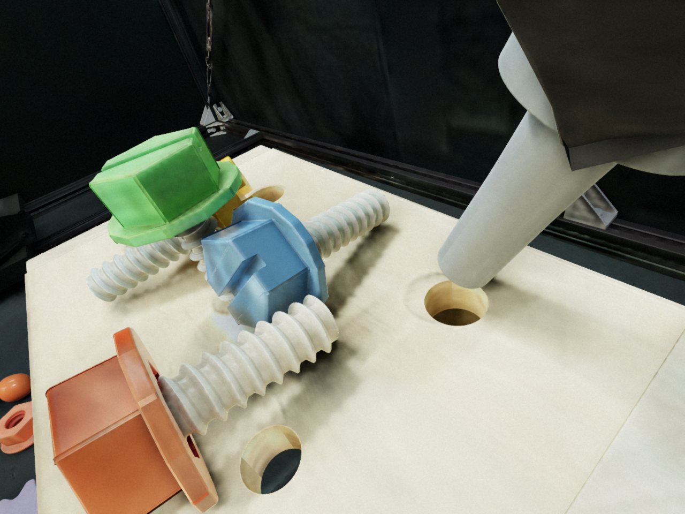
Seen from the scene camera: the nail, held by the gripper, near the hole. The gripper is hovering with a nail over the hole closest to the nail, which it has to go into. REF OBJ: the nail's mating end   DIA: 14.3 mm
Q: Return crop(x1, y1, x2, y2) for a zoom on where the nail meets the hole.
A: crop(370, 110, 650, 390)
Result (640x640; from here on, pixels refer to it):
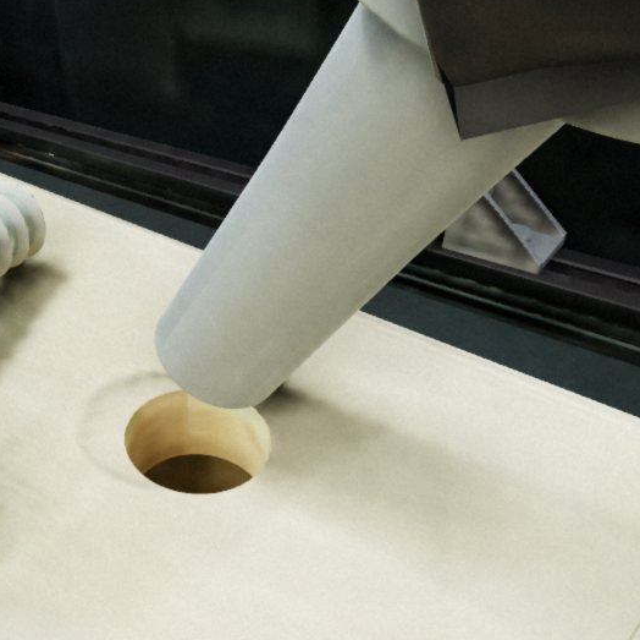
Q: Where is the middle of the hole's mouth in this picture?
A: (195, 437)
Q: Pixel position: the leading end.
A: (214, 354)
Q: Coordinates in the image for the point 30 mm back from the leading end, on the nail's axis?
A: (384, 149)
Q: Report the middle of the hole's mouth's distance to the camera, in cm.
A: 9.6 cm
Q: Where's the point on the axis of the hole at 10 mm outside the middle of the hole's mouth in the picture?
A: (194, 372)
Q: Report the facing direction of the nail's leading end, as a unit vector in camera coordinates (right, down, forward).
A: [-0.19, 0.56, 0.81]
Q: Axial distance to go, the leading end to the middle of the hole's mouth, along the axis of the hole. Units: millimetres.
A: 7 mm
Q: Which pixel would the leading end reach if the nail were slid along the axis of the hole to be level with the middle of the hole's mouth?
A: (214, 399)
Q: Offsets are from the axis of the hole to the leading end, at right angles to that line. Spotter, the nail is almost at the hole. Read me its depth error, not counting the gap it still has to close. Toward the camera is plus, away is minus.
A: -6 mm
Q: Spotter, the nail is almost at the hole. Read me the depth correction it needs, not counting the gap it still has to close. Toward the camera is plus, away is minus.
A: +6 mm
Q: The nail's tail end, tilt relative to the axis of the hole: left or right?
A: right
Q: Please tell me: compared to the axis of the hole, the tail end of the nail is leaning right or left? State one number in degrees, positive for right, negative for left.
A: 26
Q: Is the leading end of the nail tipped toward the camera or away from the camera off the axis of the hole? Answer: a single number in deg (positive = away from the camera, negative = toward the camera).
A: 11
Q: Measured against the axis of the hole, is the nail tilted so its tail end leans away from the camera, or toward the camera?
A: toward
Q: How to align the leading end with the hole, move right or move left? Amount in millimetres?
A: left, 2 mm
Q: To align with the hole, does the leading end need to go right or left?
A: left
